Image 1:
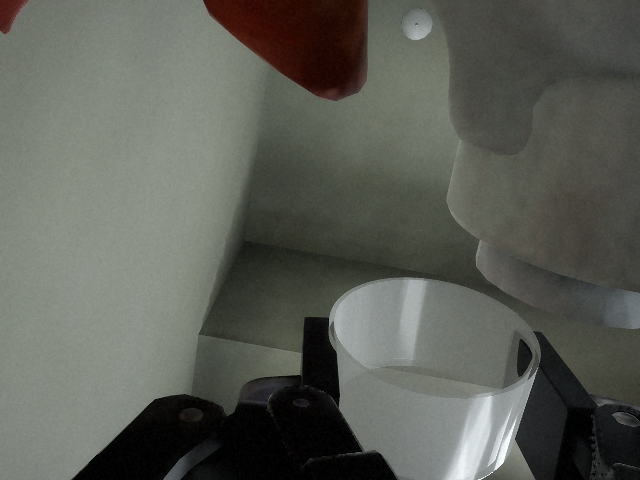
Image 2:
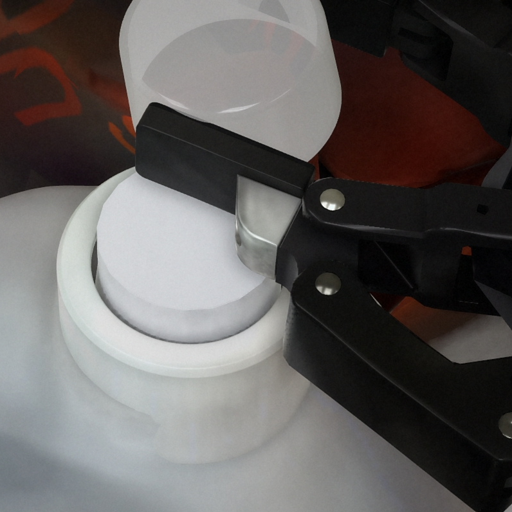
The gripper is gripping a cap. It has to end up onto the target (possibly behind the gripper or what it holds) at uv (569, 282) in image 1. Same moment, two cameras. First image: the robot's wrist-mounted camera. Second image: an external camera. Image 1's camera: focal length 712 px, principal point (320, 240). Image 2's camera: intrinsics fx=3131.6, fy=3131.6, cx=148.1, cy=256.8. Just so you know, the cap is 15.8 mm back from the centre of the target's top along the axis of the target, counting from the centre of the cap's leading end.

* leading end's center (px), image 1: (433, 329)
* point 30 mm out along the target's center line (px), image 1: (531, 401)
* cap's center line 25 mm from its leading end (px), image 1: (417, 418)
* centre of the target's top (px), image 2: (189, 232)
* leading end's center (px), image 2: (235, 100)
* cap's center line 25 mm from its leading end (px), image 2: (223, 33)
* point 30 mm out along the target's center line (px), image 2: (191, 150)
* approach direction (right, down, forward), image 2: [0.00, 0.56, 0.83]
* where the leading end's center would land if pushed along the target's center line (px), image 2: (234, 143)
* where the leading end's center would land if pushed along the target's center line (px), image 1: (449, 263)
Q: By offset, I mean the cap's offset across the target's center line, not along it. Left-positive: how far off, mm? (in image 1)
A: 24.6 mm
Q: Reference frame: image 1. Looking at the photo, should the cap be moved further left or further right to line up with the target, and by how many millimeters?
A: Further right, 24.6 mm
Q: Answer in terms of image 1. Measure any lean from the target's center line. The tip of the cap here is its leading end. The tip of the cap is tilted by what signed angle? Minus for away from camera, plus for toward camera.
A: +7°
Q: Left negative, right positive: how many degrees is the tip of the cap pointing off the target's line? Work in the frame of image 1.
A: -3°
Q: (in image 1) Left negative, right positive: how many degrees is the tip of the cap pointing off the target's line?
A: -3°
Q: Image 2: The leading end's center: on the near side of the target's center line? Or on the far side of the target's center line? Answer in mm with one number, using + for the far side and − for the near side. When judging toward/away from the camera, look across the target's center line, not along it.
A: 24.3
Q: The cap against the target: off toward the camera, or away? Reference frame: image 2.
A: away
